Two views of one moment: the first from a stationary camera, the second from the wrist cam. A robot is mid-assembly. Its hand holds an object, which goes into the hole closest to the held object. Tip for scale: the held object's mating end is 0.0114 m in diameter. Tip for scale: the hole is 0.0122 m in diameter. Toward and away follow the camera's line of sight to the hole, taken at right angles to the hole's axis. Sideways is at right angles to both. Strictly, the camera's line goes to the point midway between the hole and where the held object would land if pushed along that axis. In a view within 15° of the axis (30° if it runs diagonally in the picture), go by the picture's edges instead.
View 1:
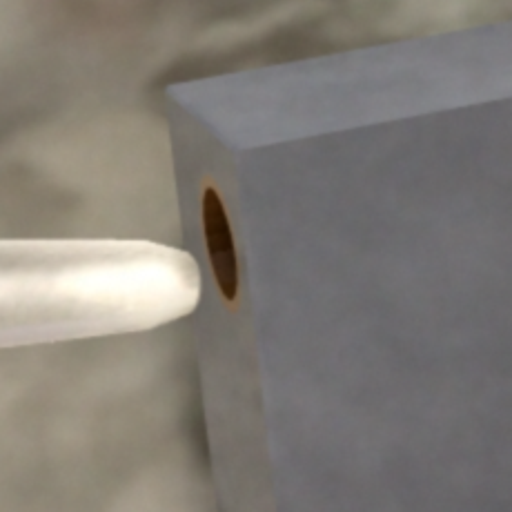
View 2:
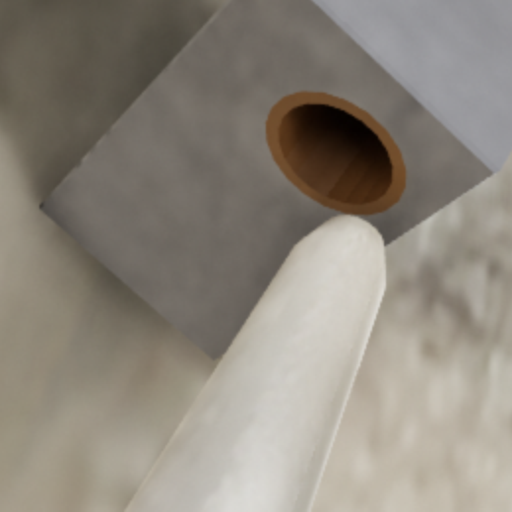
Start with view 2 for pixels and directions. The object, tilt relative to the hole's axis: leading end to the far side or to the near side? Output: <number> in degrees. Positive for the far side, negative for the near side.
9
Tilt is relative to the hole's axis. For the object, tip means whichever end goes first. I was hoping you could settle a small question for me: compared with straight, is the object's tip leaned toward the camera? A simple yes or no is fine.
No
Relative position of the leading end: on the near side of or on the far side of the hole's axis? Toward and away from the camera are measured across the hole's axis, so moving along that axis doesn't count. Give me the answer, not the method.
Far side
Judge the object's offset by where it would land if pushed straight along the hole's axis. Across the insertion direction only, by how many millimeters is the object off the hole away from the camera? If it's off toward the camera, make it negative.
+3 mm
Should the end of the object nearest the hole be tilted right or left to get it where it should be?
right
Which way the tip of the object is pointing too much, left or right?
It points too much to the left.
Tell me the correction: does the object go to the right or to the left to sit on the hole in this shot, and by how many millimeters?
To the left, 6 millimeters
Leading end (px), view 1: x=193, y=282
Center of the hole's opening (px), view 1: x=219, y=243
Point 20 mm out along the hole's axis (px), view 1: x=36, y=281
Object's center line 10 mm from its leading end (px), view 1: x=100, y=286
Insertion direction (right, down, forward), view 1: [0.96, -0.19, 0.21]
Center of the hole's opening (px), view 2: x=334, y=155
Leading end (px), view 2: x=354, y=237
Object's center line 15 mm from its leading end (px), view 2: x=302, y=344
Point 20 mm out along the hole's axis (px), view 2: x=230, y=297
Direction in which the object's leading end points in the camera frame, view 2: [0.27, -0.56, 0.78]
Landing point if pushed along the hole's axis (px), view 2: x=376, y=205
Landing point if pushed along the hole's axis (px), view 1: x=238, y=272
